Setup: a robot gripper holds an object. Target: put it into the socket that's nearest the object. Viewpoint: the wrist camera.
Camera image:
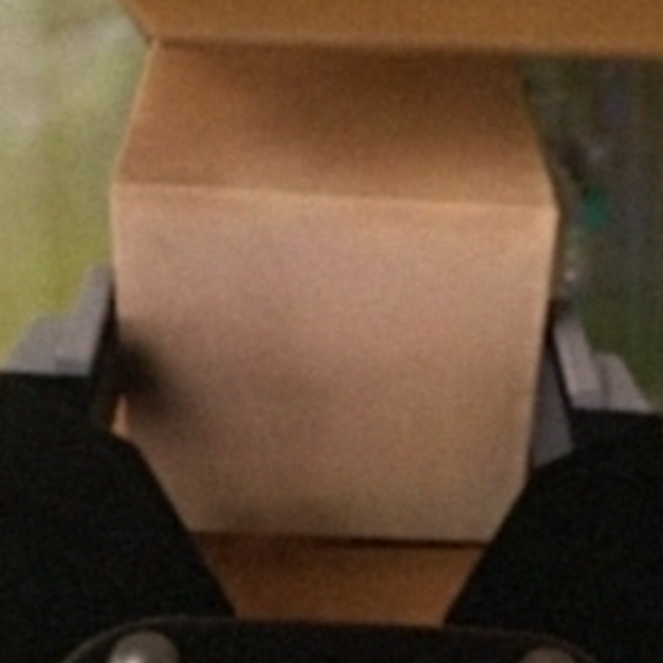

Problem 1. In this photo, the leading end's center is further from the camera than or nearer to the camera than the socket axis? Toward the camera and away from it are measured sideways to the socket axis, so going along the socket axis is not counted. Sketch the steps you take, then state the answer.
Leading end at (327, 418), socket at (328, 451)
Gap along the axis ≈ 9.1 mm
Pushed straight in, it lands at (325, 465)
Its miss has a component of 14.5 px nearer to the camera
Scale that way ≈ 2.94 px/mm
Offset = 14.5 / 2.94 = 4.9 mm
So: nearer

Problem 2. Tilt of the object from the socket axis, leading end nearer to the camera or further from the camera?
further

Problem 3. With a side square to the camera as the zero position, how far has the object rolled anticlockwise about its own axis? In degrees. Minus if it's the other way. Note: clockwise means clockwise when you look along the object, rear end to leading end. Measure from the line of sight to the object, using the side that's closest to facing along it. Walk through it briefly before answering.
Across its leading end, its midline runs from (152, 413) to (497, 423)
Square to the camera, that would run from (153, 410) to (498, 426)
So it's rolled about 1° anticlockwise
So: 1

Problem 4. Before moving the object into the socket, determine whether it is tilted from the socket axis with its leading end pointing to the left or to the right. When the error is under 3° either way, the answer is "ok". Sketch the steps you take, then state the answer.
Leading end at (327, 418)
50 mm back along its center line: (342, 147)
If it were straight, that would be at (345, 128)
The difference has a component of 1.5 px to the left
At about 6.74 px/mm, that's 1.5 / 6.74 = 0.2 mm
Its rear end leans asin(0.2 / 50) = 0° that way
So: ok
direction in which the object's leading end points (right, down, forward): [-0.10, 0.84, 0.54]
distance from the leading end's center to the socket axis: 4.9 mm
